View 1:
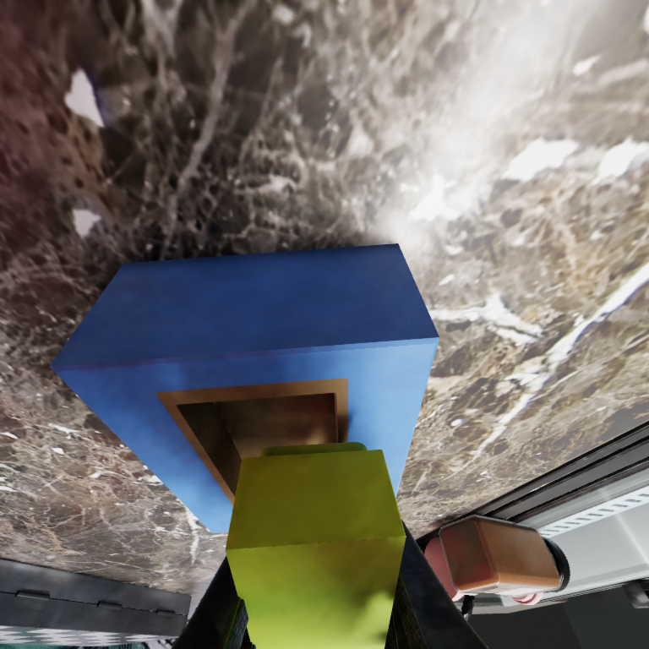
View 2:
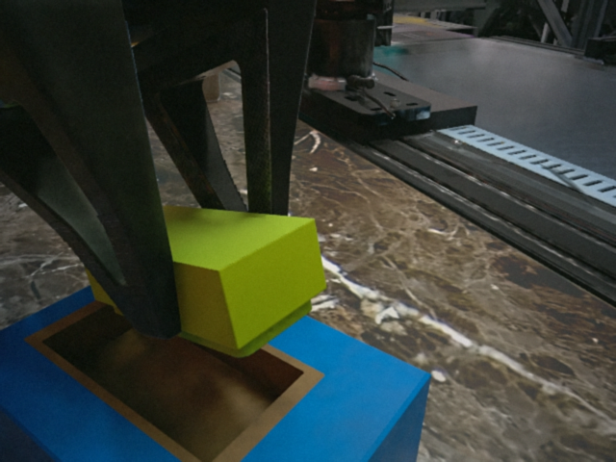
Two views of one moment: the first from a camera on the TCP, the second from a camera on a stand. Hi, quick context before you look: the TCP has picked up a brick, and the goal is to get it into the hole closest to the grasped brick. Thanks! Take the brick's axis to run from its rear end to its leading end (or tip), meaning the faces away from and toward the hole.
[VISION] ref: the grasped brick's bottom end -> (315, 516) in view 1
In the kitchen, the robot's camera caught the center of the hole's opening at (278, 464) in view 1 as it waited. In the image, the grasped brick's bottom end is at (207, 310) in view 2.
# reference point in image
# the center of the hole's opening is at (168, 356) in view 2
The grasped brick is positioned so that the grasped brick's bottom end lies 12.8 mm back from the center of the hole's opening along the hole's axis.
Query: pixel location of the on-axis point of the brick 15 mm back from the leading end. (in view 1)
(317, 578)
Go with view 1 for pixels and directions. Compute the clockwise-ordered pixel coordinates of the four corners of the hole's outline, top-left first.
(175, 404), (336, 392), (340, 500), (242, 508)
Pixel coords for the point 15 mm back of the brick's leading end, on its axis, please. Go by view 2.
(194, 260)
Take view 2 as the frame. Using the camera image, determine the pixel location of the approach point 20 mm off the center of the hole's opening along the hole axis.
(160, 298)
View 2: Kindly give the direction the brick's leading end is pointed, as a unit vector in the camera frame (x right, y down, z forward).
[0.17, 0.93, 0.32]
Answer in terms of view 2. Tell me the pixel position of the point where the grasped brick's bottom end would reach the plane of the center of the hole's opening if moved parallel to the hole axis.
(210, 345)
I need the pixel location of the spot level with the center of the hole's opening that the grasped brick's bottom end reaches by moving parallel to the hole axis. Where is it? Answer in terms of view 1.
(313, 470)
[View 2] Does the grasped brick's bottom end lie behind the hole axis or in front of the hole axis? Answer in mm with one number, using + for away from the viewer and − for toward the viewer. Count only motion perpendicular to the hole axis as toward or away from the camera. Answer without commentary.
+1.4
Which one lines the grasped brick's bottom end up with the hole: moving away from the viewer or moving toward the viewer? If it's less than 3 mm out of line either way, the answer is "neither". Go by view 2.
neither
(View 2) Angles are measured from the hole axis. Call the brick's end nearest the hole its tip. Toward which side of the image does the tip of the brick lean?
Right
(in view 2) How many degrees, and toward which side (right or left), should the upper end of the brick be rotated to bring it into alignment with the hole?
8° to the right
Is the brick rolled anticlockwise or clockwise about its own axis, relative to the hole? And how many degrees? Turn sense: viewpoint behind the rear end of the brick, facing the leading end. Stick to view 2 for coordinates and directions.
3° clockwise
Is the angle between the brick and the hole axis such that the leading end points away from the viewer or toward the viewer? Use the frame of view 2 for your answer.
toward
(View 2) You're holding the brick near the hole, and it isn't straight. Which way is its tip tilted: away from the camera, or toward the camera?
toward
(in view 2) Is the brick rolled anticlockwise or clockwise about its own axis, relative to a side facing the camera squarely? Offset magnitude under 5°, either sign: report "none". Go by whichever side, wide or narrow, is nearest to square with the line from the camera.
anticlockwise
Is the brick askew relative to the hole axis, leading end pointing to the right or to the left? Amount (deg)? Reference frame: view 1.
0°
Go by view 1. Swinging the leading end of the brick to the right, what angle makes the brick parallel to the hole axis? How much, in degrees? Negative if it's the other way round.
0
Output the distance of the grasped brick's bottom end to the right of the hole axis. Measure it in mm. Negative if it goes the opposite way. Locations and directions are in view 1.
+10.8
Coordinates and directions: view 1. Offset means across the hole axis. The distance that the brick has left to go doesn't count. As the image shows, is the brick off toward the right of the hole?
Yes
